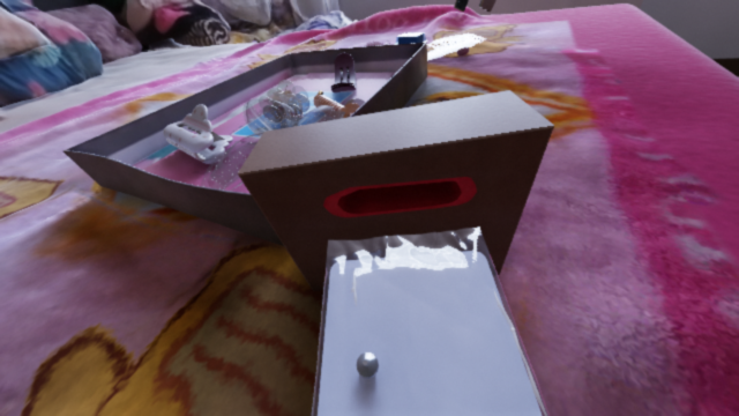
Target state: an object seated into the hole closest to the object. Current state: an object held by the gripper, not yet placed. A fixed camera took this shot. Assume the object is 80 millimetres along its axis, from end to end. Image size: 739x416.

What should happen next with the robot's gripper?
Swing the object's rear end 7° closer to the camera, pivoting on its leading end. Shift the object 7 mm farther from the camera. Then push it straight in.
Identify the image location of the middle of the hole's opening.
[398, 197]
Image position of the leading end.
[401, 233]
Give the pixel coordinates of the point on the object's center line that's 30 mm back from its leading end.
[418, 377]
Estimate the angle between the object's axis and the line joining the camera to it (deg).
57°
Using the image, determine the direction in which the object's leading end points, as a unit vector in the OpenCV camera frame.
[-0.01, -0.77, 0.64]
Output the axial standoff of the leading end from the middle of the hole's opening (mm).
22 mm
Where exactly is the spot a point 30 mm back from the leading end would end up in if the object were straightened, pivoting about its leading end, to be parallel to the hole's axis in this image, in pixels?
[422, 373]
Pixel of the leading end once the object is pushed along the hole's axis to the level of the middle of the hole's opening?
[394, 181]
